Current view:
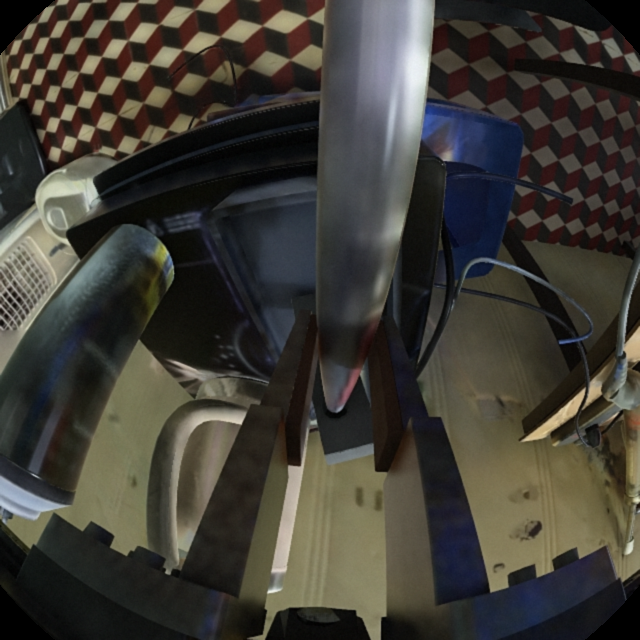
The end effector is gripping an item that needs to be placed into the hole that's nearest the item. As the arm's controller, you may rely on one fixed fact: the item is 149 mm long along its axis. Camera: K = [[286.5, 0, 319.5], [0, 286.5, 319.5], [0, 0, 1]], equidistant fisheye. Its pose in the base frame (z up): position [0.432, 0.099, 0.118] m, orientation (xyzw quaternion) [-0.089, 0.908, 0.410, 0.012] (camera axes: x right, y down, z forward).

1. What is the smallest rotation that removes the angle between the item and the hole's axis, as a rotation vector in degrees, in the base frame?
[-2, 0, 7]
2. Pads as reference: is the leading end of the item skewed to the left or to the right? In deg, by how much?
Left, 1 degree
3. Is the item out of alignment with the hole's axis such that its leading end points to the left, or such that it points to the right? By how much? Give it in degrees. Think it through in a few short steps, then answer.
Leading end at [334, 404]
50 mm back along its center line: [346, 329]
If it were straight, that would be at [325, 331]
The difference has a component of 20.7 px to the right
At about 3.34 px/mm, that's 20.7 / 3.34 = 6.2 mm
Its back end leans asin(6.2 / 50) = 7° that way, so its leading end points to the left
So: Left, 7 degrees
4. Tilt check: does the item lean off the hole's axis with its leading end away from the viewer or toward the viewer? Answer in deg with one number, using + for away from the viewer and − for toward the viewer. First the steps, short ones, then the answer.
If it were straight, the item would be seen about 26° from end-on
It's seen about 27° from end-on
Its back end leans 27 - 26 = 1° away from the viewer, so its leading end points toward the viewer
So: -1
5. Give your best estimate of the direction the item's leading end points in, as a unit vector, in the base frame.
[-0.13, 0.99, 0.03]
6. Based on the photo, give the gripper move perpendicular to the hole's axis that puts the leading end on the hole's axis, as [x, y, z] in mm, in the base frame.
[0.0, 0.0, -0.5]
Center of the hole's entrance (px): [335, 406]
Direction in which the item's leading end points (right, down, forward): [-0.03, 0.69, 0.73]
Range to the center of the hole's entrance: 13.1 cm
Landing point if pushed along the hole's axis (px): [335, 407]
